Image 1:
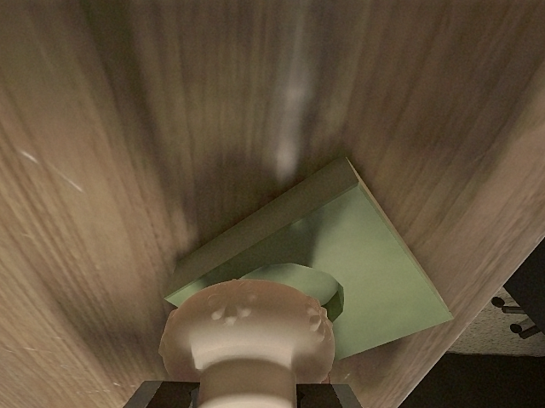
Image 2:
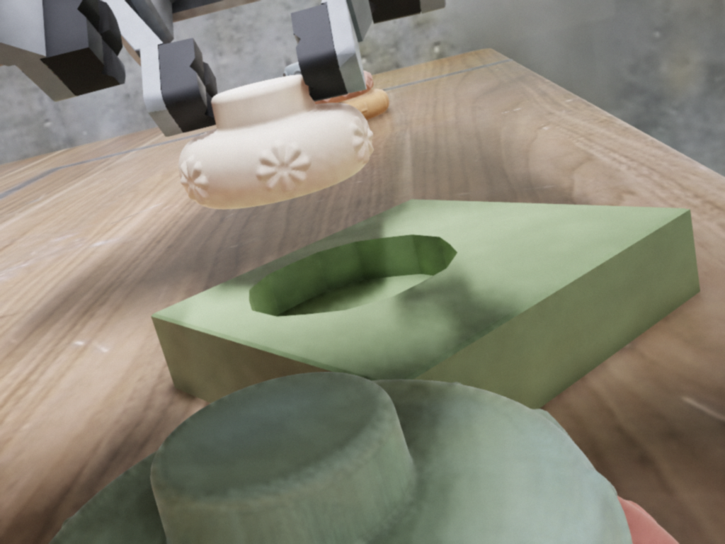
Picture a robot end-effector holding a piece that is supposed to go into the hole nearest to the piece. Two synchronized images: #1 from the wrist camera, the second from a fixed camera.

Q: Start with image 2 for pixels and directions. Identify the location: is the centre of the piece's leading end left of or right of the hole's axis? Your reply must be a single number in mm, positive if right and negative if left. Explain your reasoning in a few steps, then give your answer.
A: Leading end at (284, 185), hole at (350, 271)
Gap along the axis ≈ 21.3 mm
Pushed straight in, it lands at (303, 258)
Its miss has a component of 41.6 px left
Scale that way ≈ 3.79 px/mm
Offset = 41.6 / 3.79 = 11.0 mm
So: -11.0
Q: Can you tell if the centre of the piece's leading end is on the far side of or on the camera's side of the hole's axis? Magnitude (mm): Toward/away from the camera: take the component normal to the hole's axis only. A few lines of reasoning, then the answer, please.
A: Image 2: leading end at (284, 185), hole at (350, 271)
Image 1: leading end at (251, 320), hole at (284, 305)
Let g be the gap along the axis, d the offset away from image 2's camera, and s the offset to the right in image 2
s ≈ -11.0 mm
In image 2 it looks 27.1 mm out along the axis: 0.96 g + 0.29 d + 0.01 s = 27.1
In image 1 it looks 4.4 mm out along the axis: 0.82 g - 0.57 d - 0.01 s = 4.4
Solving: g = 21.3 mm, d = 23.2 mm
So: Far side, 23.2 mm
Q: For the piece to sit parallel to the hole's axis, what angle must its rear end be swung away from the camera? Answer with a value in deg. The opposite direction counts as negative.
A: 1
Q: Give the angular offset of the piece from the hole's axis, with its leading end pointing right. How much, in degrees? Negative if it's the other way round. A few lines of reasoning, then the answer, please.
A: Leading end at (284, 185)
20 mm back along its center line: (265, 112)
If it were straight, that would be at (264, 112)
The difference has a component of 1.0 px right
At about 3.82 px/mm, that's 1.0 / 3.82 = 0.3 mm
Its rear end leans asin(0.3 / 20) = 1° that way, so its leading end points left
So: -1
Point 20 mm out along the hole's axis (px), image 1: (287, 350)
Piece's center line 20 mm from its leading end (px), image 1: (248, 387)
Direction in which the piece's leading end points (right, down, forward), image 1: [-0.02, -0.58, 0.82]
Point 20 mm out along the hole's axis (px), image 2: (331, 195)
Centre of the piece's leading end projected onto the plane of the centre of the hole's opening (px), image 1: (254, 271)
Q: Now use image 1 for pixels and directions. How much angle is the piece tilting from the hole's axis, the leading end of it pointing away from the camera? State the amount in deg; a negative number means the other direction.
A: -1
